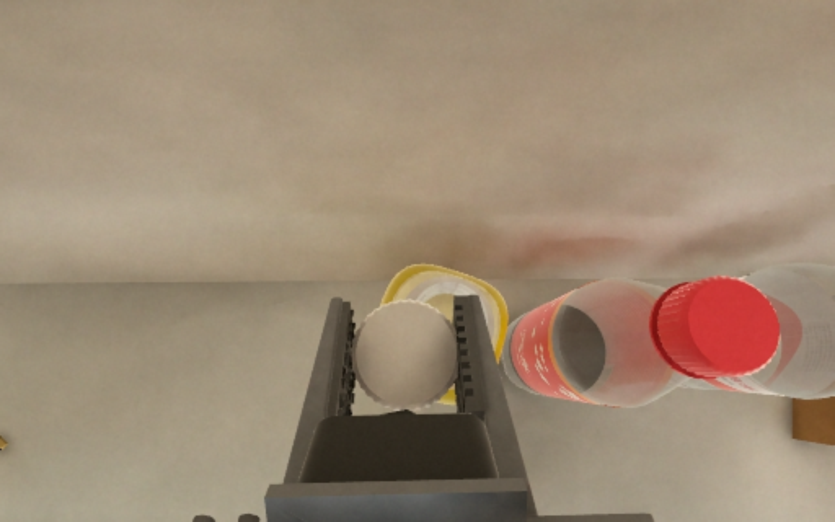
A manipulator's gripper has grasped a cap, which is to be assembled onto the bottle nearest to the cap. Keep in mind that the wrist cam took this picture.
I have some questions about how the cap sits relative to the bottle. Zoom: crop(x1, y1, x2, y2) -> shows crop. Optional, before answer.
crop(240, 200, 550, 510)
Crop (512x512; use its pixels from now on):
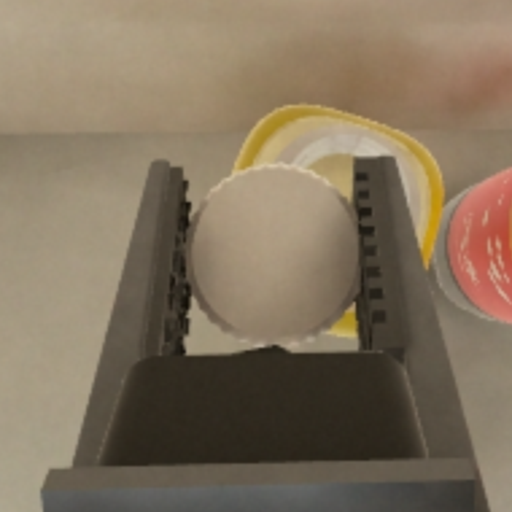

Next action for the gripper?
Tilt the cap's top 5° toward the bottom of the picture, pivoting on its lower end. Shift the cap 14.0 mm right and 12.9 mm toward the top of the picture. Then guide it straight on.

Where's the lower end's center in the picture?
(275, 261)

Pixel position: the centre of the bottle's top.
(346, 196)

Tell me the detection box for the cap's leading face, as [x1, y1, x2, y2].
[191, 179, 359, 349]

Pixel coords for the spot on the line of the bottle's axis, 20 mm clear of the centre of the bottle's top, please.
(356, 184)

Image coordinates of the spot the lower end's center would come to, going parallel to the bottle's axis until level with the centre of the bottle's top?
(275, 263)

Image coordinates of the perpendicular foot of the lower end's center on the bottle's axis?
(351, 190)
